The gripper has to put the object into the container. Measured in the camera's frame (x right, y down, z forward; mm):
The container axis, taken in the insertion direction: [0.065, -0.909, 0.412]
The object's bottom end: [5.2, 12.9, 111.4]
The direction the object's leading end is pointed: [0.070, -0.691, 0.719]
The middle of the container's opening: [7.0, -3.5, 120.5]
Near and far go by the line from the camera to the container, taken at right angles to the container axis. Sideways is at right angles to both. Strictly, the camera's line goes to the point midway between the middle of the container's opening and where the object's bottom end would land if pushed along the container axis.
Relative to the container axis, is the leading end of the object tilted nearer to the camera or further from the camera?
Further
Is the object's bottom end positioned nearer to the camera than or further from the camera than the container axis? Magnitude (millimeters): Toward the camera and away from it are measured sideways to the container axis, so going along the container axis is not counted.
Nearer, 2 mm
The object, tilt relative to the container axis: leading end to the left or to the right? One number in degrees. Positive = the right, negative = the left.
-0.1
